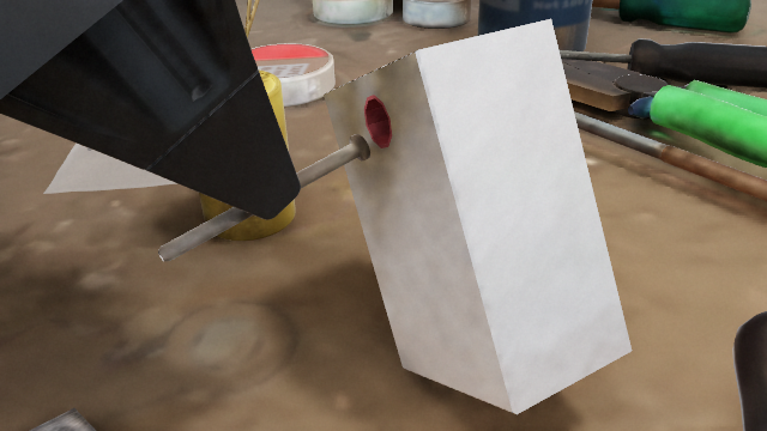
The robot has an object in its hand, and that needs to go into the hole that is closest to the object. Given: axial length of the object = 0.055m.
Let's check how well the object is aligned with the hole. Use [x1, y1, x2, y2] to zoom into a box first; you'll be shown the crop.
[250, 60, 420, 230]
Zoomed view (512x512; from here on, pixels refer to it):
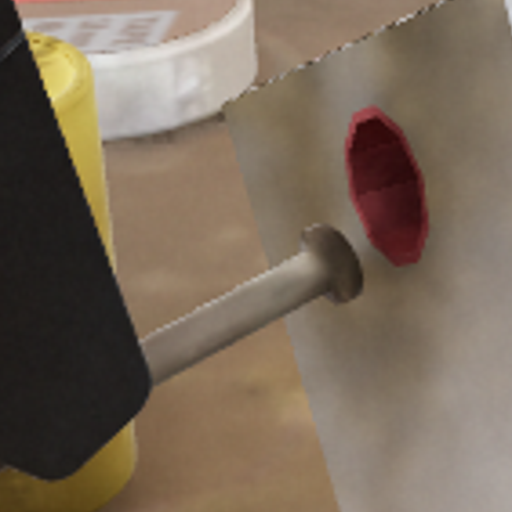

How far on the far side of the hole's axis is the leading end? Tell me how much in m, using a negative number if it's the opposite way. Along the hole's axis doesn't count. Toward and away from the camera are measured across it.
0.0042

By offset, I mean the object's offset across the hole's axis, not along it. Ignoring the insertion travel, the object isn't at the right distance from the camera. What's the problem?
It's too far from the camera.

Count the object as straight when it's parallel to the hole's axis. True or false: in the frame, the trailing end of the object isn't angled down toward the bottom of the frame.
False

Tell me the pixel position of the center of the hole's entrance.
[385, 187]

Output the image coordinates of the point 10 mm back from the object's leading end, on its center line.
[246, 309]

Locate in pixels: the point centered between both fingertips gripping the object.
[63, 425]

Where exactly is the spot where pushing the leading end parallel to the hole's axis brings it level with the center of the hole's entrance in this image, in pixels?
[377, 246]

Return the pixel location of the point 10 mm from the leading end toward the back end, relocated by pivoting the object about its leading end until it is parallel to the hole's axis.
[238, 287]

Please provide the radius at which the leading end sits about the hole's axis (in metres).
0.0061
